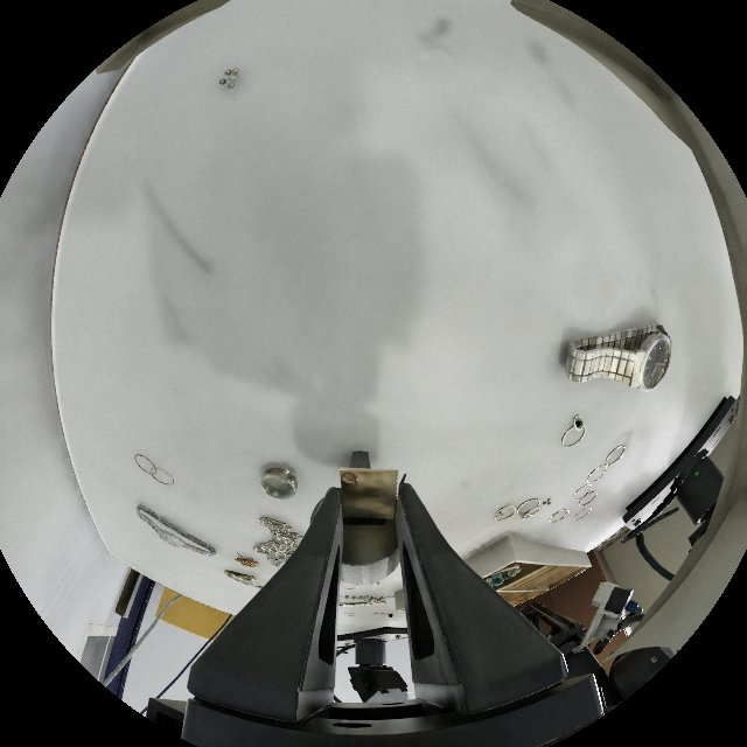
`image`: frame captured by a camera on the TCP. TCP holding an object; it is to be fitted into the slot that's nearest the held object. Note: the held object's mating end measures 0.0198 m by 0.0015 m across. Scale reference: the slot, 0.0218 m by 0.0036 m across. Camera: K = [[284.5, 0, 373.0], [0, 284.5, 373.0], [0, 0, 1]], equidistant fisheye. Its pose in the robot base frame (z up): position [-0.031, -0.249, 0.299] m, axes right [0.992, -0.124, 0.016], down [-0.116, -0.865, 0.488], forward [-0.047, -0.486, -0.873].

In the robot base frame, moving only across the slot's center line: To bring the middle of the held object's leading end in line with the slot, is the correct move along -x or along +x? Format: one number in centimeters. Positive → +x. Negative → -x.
-0.4
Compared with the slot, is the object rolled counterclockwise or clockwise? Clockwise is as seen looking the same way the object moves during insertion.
Clockwise
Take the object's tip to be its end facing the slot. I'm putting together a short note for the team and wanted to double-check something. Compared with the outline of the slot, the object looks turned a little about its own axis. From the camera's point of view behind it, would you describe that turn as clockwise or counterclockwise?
Clockwise
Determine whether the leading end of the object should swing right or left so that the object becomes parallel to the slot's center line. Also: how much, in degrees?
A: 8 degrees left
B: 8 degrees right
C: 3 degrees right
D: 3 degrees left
D
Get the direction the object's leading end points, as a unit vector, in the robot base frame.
[-0.09, -1.00, -0.02]
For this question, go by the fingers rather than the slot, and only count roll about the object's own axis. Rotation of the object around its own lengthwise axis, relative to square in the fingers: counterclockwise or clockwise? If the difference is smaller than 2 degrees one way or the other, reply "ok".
Clockwise
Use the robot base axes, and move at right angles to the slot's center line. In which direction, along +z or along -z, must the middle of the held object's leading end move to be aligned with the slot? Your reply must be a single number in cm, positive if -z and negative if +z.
-0.1
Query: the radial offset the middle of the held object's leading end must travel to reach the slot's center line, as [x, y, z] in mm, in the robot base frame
[-4.0, 0.6, 1.0]
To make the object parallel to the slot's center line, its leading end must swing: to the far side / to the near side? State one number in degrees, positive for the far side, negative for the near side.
-1
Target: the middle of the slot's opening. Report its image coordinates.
(358, 521)
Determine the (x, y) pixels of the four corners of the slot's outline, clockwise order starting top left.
(331, 516), (386, 517), (386, 524), (330, 524)
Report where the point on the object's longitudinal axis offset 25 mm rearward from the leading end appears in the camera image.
(365, 478)
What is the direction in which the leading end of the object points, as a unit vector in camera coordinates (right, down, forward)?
[0.04, 0.86, 0.50]
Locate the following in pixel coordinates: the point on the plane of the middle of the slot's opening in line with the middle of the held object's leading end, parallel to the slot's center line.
(369, 519)
